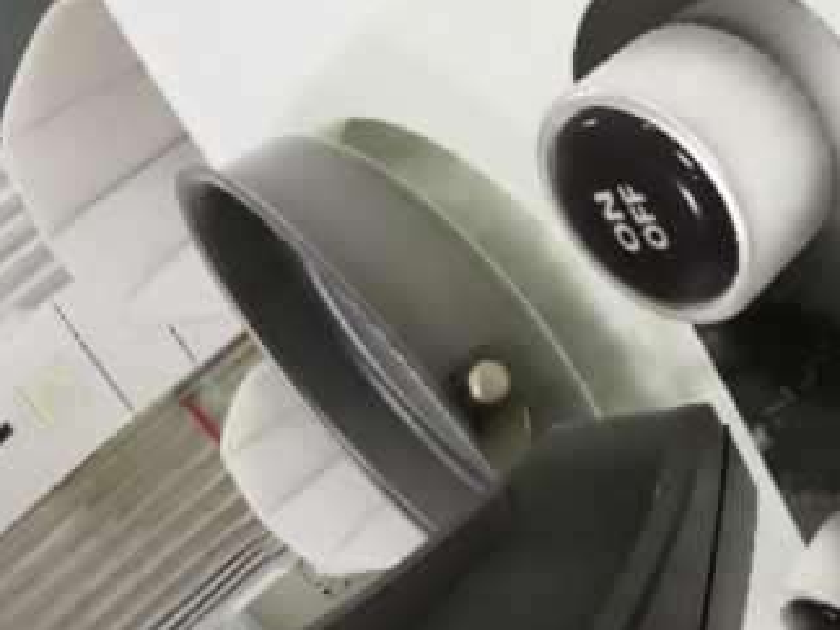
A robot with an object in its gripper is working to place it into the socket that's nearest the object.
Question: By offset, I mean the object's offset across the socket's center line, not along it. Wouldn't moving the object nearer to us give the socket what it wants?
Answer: Yes
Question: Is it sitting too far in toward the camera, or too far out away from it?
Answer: Too far out away from it
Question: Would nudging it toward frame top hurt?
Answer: Yes
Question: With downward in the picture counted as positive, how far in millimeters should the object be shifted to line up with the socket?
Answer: +12.8 mm
